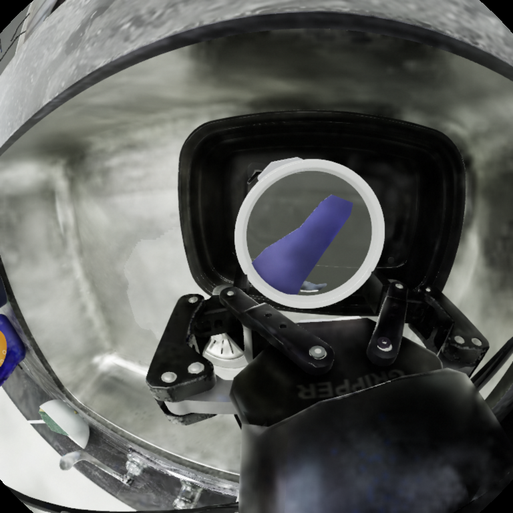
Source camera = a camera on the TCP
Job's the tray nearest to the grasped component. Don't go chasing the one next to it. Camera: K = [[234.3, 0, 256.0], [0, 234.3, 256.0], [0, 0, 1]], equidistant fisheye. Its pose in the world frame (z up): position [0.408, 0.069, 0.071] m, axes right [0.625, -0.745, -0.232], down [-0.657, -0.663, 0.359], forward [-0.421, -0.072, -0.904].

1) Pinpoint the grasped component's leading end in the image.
[309, 239]

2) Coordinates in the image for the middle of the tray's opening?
[325, 221]

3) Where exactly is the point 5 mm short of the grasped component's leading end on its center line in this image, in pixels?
[310, 242]

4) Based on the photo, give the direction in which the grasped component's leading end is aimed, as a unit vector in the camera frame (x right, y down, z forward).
[0.02, -0.34, 0.94]

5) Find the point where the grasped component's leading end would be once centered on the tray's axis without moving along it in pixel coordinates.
[326, 230]

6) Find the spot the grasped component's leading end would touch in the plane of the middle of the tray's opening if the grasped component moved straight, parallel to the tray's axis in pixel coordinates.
[309, 229]

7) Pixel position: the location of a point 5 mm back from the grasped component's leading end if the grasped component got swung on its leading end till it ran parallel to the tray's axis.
[309, 242]

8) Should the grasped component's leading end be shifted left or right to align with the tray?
Right

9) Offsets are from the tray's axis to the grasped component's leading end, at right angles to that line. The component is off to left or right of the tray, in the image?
Left

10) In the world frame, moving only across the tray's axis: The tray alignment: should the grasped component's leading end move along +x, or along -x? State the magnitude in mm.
11.7 mm +x

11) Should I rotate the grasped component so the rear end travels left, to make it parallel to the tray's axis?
Yes

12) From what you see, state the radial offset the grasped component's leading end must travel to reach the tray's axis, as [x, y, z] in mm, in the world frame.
[11.7, -3.6, 0.0]

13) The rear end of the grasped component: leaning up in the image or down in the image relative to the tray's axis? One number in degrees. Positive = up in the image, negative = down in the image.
2

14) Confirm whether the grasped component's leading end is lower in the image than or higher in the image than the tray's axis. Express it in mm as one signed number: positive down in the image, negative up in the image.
6.6

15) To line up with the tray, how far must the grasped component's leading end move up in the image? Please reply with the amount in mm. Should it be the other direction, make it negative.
6.6

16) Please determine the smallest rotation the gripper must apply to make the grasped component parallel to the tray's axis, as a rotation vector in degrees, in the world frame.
[-8, -9, 0]
